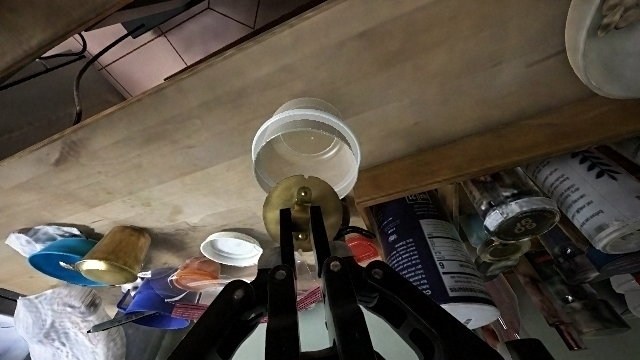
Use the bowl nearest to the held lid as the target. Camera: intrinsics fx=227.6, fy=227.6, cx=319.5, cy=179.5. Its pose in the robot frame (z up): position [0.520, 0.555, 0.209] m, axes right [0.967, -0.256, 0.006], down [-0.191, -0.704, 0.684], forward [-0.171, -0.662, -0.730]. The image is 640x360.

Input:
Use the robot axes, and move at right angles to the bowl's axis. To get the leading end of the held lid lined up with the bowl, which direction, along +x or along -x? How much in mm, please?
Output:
+x, 4.1 mm
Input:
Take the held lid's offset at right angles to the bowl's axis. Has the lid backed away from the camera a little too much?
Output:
Yes
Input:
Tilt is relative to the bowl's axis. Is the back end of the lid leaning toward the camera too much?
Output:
Yes
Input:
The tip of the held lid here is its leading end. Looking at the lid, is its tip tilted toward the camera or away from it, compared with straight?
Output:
away
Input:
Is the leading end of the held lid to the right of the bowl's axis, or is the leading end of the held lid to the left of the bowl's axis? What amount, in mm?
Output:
left, 0.5 mm
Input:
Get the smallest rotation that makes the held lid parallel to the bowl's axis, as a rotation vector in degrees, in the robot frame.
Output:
[35, -11, 0]
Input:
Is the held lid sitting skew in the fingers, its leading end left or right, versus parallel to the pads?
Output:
right
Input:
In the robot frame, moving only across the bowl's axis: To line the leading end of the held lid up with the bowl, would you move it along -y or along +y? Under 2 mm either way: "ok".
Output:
+y
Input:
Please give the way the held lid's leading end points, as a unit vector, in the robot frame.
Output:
[-0.18, -0.57, -0.80]
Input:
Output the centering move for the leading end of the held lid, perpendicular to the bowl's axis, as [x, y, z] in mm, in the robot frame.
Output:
[4.1, 9.7, 0.0]
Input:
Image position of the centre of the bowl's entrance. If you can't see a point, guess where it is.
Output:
[305, 174]
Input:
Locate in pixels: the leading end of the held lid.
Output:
[302, 213]
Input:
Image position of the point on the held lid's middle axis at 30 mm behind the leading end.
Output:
[301, 226]
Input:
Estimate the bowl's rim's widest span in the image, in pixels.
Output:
102 px
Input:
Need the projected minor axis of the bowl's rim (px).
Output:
77 px
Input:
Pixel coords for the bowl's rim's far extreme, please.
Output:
[303, 207]
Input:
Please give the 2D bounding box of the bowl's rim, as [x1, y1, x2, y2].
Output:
[254, 130, 356, 207]
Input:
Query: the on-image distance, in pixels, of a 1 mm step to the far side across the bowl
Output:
0.9
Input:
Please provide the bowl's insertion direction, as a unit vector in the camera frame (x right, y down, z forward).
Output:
[-0.01, -0.68, 0.73]
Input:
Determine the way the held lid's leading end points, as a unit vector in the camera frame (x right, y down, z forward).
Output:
[-0.04, -0.11, 0.99]
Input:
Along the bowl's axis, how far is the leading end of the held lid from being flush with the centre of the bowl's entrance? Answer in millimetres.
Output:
32.4 mm
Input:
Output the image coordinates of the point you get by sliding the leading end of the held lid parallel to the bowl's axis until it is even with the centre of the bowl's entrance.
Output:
[304, 183]
